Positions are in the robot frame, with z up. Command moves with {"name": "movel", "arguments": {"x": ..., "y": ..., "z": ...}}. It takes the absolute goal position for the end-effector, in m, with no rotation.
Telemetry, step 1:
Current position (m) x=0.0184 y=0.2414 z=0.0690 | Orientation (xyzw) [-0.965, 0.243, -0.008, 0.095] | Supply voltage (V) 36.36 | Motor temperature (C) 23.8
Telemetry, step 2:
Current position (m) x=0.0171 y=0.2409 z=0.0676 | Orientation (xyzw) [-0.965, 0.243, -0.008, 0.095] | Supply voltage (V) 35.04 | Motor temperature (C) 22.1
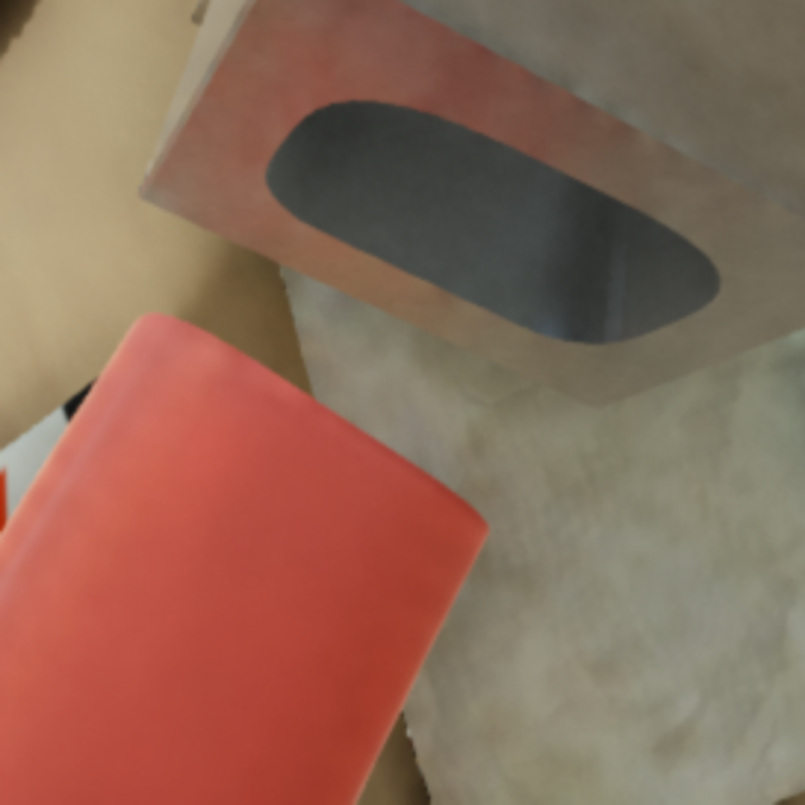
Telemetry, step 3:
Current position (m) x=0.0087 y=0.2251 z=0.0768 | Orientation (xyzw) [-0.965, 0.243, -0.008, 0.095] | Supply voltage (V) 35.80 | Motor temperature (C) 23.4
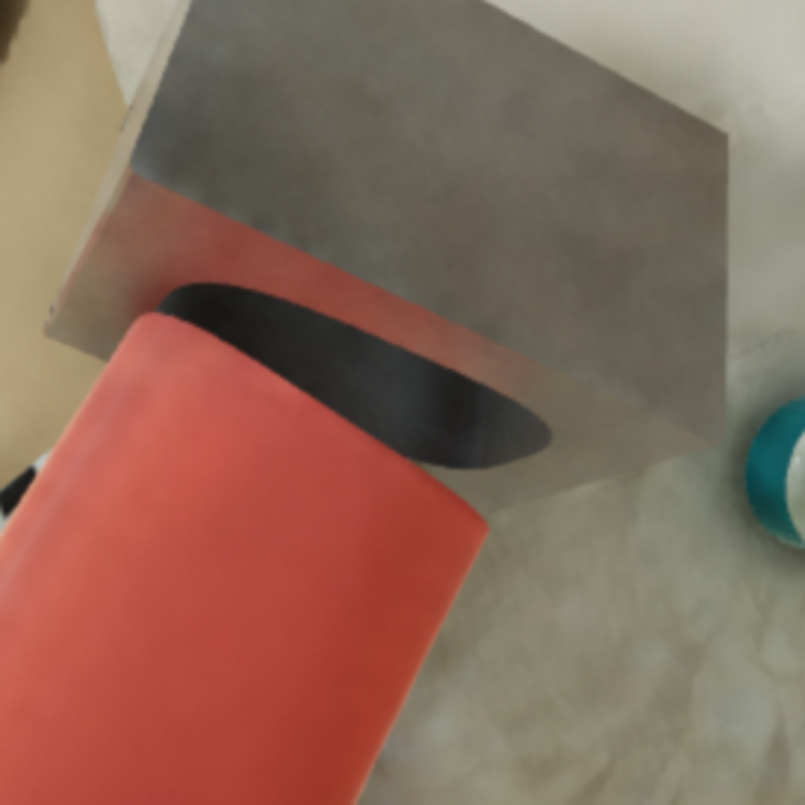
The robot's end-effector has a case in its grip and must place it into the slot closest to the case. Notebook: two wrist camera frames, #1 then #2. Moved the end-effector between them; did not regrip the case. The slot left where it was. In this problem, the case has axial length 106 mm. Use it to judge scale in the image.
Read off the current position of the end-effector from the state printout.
x=0.0087 y=0.2251 z=0.0768

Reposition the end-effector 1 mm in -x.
{"name": "movel", "arguments": {"x": 0.0077, "y": 0.2251, "z": 0.0768}}
